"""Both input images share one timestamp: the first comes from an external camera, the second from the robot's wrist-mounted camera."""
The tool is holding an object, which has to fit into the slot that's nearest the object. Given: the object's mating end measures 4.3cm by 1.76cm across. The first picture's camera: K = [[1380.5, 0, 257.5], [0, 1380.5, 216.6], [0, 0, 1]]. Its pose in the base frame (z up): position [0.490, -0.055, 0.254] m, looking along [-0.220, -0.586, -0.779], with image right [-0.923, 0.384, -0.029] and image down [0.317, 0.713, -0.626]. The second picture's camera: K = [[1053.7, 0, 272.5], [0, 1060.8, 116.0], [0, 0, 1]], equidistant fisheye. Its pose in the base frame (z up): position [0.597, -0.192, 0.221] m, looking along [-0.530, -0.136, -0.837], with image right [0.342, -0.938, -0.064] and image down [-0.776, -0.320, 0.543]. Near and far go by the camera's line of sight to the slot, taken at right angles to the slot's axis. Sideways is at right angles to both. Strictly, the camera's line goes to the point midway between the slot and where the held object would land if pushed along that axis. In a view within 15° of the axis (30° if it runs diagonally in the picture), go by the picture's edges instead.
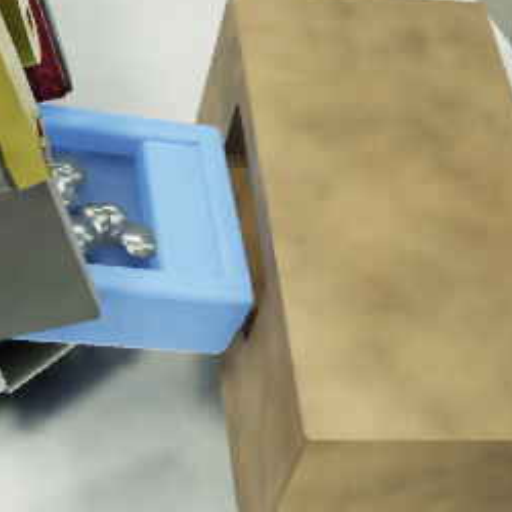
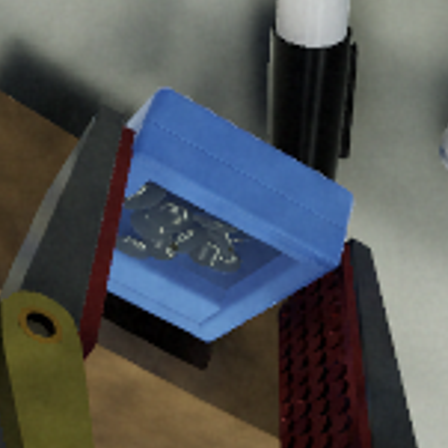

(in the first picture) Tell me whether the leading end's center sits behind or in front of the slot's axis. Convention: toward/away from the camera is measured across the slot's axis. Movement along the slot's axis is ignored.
behind

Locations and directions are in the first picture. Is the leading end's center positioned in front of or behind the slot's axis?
behind

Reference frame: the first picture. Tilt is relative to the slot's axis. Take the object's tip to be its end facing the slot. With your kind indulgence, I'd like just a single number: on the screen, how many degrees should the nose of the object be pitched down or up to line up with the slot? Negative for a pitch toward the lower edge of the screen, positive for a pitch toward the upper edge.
+4°

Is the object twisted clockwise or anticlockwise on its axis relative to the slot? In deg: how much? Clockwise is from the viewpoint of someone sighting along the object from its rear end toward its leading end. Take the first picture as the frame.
1° anticlockwise

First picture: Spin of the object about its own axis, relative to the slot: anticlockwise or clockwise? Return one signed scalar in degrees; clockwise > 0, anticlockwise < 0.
-1

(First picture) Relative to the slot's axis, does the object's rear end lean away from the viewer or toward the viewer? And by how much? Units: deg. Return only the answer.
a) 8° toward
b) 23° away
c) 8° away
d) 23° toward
a

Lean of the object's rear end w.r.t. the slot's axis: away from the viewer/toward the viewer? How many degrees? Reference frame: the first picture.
8° toward
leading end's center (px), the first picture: (224,238)
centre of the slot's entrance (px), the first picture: (241,219)
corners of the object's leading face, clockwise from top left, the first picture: (221,124), (258,303), (226,359), (194,182)
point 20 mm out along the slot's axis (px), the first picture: (134,215)
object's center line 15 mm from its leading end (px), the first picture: (147,230)
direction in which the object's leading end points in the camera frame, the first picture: [0.93, 0.10, 0.36]
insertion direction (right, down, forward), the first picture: [0.97, 0.04, 0.24]
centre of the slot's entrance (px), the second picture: (131,291)
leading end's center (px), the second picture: (136,269)
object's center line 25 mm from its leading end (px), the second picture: (184,230)
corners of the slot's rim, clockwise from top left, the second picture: (58,208), (225,304), (205,373), (29,276)
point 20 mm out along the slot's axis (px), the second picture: (175,253)
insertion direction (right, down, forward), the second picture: [-0.55, 0.51, 0.66]
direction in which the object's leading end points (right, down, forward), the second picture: [-0.49, 0.43, 0.76]
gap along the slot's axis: 3 mm
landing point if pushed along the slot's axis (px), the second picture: (130,274)
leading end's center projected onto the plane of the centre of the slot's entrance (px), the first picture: (238,239)

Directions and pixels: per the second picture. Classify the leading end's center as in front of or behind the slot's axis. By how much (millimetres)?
3 mm behind

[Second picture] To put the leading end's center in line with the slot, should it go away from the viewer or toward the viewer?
toward

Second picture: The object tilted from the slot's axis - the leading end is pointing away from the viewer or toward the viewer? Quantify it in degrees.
8° away

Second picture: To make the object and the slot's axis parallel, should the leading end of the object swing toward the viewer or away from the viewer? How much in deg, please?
8° toward
